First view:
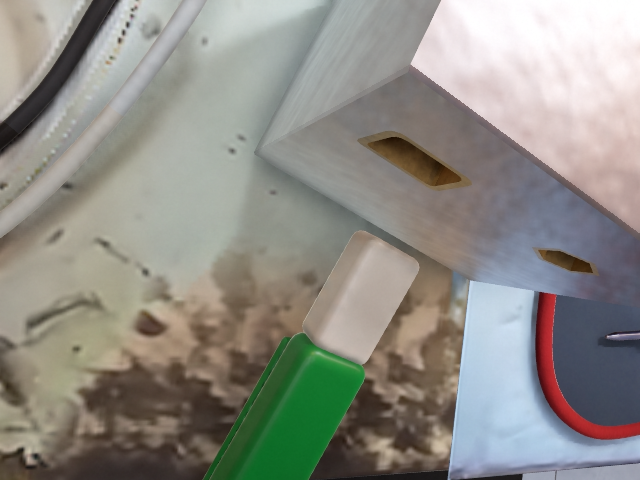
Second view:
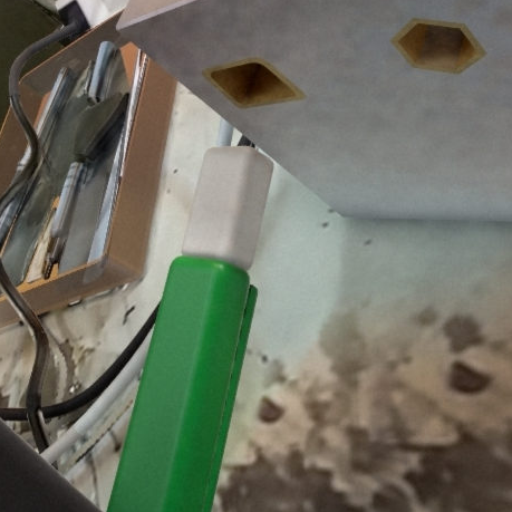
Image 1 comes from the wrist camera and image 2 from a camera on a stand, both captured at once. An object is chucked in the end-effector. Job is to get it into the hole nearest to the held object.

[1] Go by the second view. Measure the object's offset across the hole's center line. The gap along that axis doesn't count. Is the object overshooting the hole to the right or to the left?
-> right
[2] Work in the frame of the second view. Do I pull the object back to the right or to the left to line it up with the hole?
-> left
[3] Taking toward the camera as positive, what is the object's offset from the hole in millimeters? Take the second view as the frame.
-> 1.3 mm
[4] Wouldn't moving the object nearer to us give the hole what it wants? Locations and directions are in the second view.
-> No
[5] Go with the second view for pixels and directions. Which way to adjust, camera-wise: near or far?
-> Far.
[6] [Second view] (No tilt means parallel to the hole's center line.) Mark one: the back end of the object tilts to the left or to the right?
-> right
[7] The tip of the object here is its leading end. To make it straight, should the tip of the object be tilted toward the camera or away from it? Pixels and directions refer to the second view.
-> The tip should be tilted 6° away from the camera.
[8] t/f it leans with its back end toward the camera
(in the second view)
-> false
